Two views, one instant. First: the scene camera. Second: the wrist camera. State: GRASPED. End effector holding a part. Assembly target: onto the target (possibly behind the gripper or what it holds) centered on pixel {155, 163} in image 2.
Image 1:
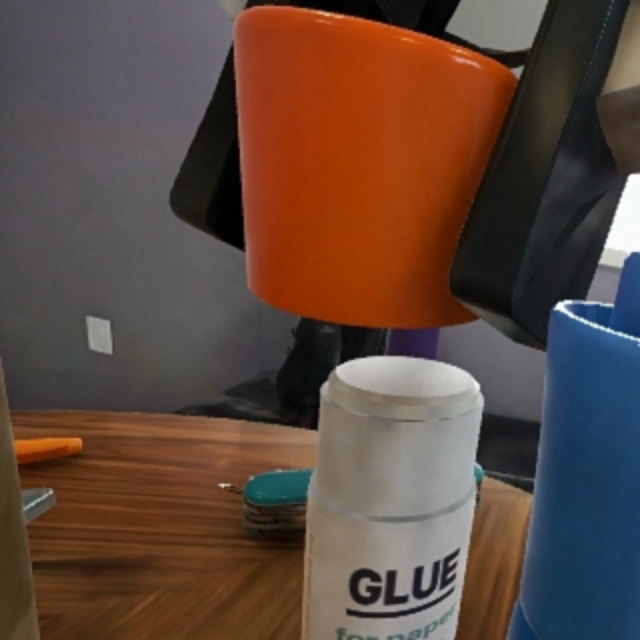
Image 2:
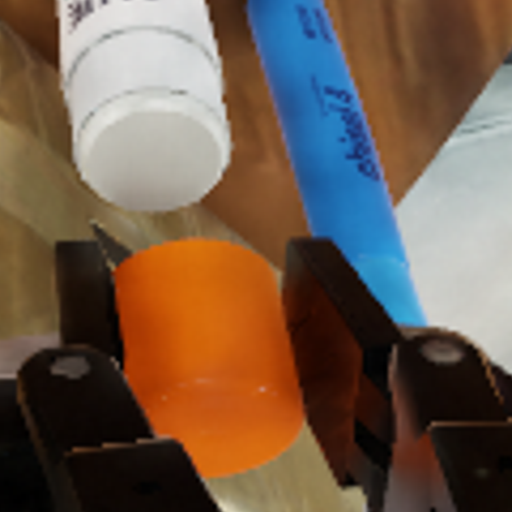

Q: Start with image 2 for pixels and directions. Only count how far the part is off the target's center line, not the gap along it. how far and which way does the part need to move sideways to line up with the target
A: 2 mm left
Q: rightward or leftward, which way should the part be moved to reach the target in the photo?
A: leftward
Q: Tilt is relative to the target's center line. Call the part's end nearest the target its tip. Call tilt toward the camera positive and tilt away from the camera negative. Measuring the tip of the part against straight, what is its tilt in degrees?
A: +7°
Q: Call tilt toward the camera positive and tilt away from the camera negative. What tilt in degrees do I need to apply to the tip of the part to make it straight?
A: -7°
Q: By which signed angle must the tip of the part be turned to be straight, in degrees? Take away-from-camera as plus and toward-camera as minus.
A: +7°
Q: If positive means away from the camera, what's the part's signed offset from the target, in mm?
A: +15 mm
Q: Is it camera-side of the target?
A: No.
